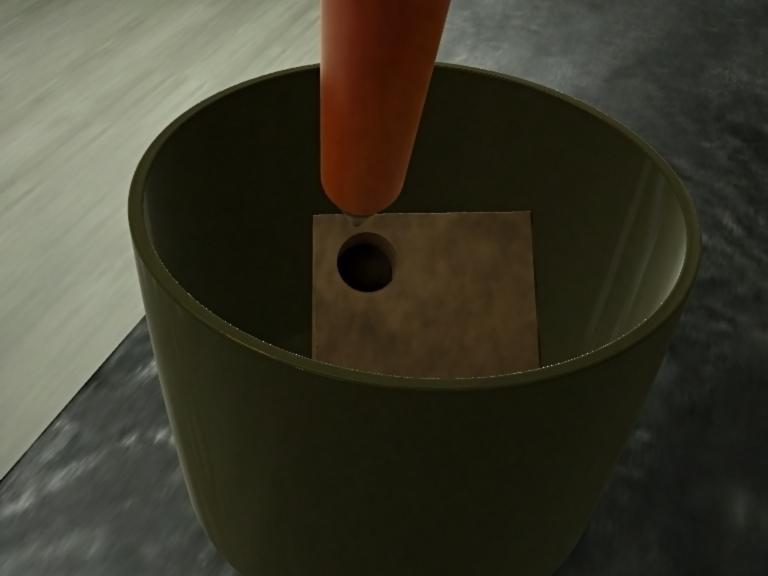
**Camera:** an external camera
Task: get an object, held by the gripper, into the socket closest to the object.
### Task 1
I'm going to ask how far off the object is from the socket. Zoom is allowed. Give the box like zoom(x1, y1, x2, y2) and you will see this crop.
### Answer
zoom(200, 110, 410, 320)
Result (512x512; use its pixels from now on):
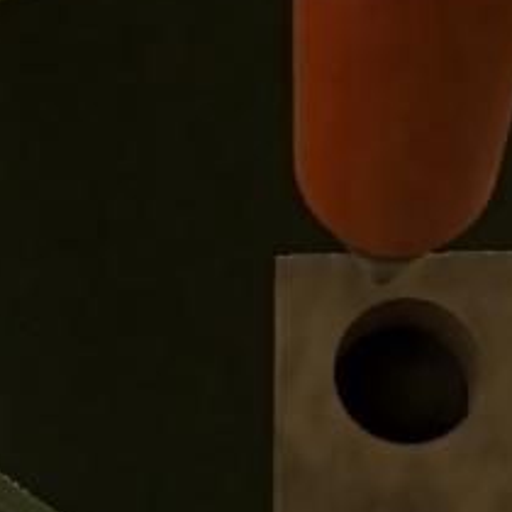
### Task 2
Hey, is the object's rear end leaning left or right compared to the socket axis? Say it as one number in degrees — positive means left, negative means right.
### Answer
0.6
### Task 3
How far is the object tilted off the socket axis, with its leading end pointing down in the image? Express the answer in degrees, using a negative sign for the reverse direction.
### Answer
4.9
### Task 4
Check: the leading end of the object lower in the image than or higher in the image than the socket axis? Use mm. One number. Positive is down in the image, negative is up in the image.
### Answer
-1.9
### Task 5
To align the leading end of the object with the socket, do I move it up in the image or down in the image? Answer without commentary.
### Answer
Down
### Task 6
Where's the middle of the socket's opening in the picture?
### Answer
(408, 370)
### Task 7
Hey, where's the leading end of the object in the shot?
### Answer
(381, 274)
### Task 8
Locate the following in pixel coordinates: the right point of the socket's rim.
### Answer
(482, 371)
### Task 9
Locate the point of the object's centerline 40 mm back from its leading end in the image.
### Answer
(411, 40)
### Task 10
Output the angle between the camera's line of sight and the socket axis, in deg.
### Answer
10.6°
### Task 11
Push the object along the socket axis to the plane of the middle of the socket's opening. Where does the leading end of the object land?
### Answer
(364, 346)
